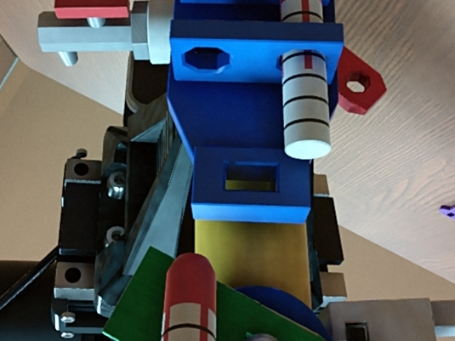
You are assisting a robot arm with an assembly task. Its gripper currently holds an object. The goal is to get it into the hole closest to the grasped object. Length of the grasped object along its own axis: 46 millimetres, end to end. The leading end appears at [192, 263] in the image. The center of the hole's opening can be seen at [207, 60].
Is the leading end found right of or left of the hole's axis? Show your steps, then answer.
Leading end at [192, 263], hole at [207, 60]
Gap along the axis ≈ 43.4 mm
Pushed straight in, it lands at [199, 59]
Its miss has a component of 7.2 px left
Scale that way ≈ 4.72 px/mm
Offset = 7.2 / 4.72 = 1.5 mm
Final answer: left

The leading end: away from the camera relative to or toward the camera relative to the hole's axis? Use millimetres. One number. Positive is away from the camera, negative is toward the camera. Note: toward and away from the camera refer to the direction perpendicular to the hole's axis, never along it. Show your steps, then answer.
Leading end at [192, 263], hole at [207, 60]
Gap along the axis ≈ 43.4 mm
Pushed straight in, it lands at [199, 59]
Its miss has a component of 0.1 px toward the camera
Scale that way ≈ 2.4 px/mm
Offset = 0.1 / 2.4 = 0.0 mm
Final answer: 0.0

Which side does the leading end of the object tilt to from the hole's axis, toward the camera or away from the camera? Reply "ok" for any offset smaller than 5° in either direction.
away

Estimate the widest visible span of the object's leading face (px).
42 px

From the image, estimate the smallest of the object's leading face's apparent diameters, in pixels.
27 px

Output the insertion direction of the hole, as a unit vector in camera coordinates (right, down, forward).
[0.03, -0.92, 0.40]

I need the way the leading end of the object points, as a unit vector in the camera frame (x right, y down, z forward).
[0.03, -0.64, 0.77]

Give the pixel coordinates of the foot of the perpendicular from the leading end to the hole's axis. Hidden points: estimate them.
[200, 263]
